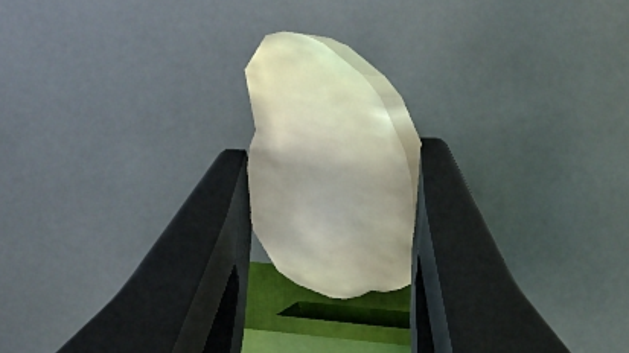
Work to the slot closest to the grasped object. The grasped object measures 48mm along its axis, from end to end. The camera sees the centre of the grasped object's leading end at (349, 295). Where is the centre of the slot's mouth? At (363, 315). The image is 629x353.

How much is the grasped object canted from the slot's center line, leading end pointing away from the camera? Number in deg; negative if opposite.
1.0
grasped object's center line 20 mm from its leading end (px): (335, 202)
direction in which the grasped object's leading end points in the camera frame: [0.07, 0.72, 0.69]
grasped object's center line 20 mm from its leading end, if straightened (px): (334, 200)
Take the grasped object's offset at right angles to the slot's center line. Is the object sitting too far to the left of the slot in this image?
Yes
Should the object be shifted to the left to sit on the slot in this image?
No
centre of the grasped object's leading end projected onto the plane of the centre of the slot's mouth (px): (350, 302)
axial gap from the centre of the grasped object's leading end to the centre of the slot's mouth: 1.7 mm
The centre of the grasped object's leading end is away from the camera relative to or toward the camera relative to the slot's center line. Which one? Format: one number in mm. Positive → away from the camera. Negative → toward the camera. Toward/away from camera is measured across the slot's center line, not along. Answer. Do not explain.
2.9
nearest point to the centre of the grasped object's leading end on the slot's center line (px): (362, 308)
